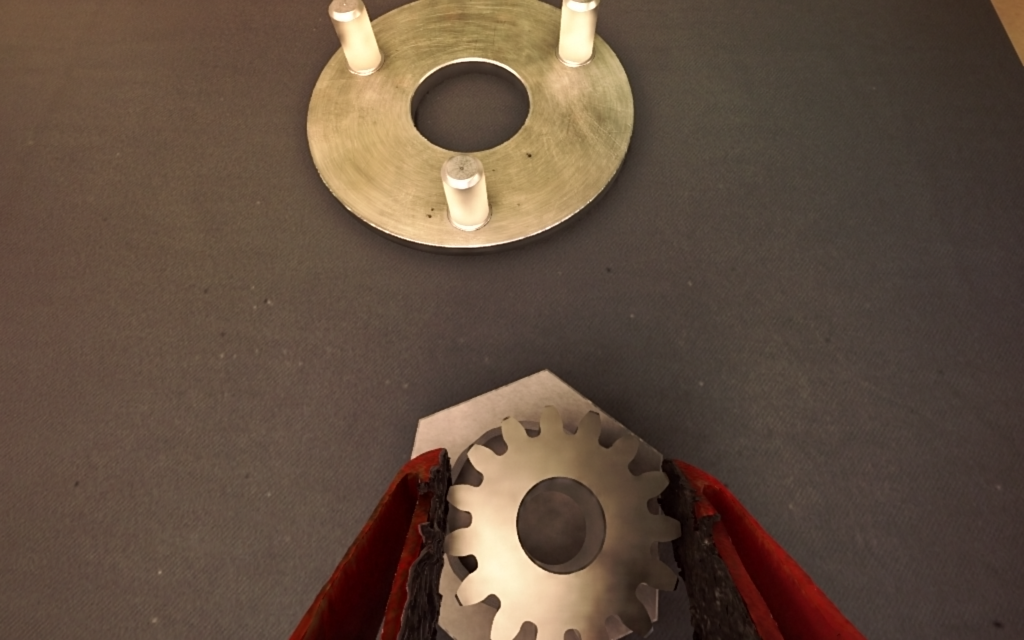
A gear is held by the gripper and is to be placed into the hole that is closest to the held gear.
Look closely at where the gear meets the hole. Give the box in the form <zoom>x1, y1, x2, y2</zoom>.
<zoom>330, 200, 770, 640</zoom>
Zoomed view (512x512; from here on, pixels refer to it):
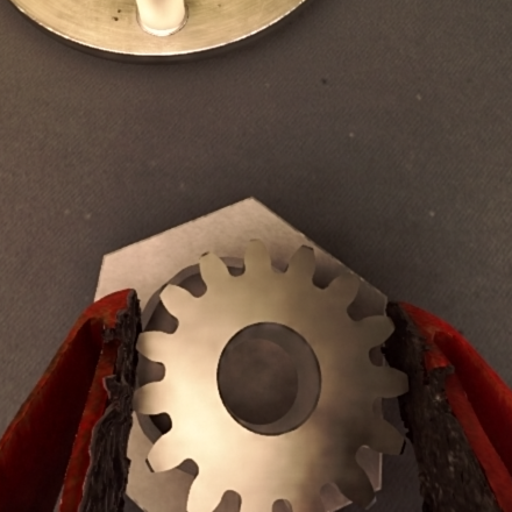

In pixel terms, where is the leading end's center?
(258, 380)

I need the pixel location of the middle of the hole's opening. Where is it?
(232, 363)

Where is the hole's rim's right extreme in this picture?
(338, 363)

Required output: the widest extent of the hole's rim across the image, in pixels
228 px

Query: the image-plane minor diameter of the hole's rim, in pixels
210 px

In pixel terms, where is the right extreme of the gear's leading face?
(369, 380)

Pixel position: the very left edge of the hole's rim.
(126, 363)

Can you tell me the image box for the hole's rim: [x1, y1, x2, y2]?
[127, 256, 337, 484]

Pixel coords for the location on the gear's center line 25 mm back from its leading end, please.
(268, 376)

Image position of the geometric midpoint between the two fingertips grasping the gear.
(262, 328)

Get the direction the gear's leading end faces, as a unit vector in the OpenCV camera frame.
[0.02, 0.42, 0.91]

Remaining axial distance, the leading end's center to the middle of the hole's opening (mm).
Unclear from nearly end-on: roughly 0 to 12 mm. A side view would settle it.

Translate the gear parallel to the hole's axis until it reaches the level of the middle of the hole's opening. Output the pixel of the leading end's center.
(256, 378)

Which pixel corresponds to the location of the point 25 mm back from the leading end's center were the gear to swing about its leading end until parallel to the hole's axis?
(268, 390)

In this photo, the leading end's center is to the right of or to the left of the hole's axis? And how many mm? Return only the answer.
right, 4.9 mm

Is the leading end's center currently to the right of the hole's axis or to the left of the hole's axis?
right

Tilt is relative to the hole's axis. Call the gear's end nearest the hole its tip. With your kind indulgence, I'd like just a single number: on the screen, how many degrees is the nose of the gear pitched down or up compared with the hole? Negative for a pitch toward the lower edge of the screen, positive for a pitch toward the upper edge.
-4°

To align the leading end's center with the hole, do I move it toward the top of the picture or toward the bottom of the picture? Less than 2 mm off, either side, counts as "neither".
up

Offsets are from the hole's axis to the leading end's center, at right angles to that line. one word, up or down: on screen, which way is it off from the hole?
down

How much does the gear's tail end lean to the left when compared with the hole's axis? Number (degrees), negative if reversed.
0
